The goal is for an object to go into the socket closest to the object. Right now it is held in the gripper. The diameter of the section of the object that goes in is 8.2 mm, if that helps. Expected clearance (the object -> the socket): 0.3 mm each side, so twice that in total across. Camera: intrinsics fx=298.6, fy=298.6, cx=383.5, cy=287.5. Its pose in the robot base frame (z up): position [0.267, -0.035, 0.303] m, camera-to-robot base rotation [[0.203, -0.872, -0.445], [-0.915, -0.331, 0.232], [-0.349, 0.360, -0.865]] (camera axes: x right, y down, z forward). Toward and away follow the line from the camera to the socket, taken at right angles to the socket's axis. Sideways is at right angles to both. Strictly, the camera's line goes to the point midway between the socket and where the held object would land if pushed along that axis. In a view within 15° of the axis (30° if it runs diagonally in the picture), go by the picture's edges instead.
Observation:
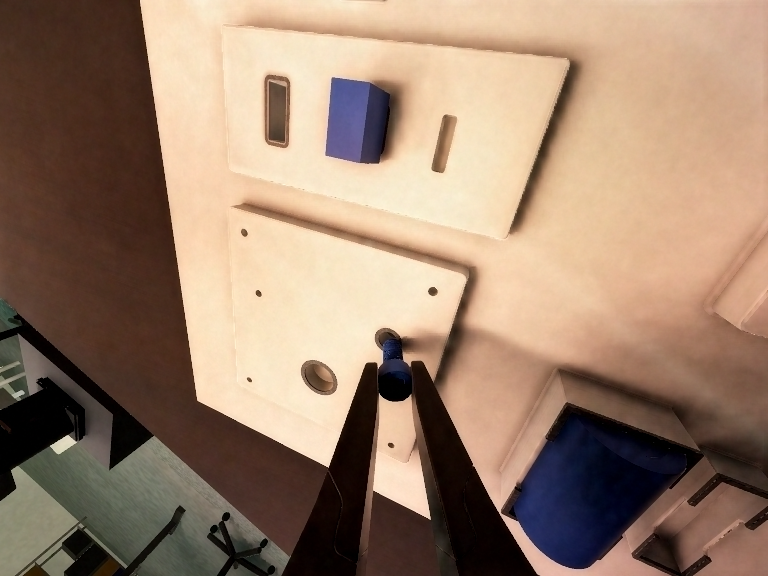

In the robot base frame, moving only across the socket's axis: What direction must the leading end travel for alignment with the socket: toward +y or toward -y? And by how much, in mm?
2.9 mm +y
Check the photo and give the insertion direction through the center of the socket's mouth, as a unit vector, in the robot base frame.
[0.00, 0.00, -1.00]
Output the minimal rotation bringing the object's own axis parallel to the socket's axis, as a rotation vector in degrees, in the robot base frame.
[-20, -9, 0]
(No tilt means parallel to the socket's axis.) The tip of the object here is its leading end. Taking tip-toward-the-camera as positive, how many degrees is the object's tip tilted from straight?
-14 degrees
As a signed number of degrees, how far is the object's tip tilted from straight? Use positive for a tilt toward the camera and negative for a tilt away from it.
-14°
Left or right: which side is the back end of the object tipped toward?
Right
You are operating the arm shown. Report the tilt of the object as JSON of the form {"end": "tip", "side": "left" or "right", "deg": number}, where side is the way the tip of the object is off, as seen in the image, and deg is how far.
{"end": "tip", "side": "left", "deg": 17}
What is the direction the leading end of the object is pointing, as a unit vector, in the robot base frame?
[-0.15, 0.34, -0.93]
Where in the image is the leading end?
(392, 346)
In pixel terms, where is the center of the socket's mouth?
(387, 340)
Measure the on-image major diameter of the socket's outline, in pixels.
20
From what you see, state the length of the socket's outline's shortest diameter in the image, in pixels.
16
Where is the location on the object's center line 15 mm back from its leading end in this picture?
(394, 366)
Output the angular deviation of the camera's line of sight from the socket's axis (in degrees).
37
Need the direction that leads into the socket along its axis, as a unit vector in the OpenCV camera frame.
[0.35, -0.36, 0.87]
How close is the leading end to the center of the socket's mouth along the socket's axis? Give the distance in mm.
2.1 mm
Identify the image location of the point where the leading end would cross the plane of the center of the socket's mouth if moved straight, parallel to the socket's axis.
(393, 344)
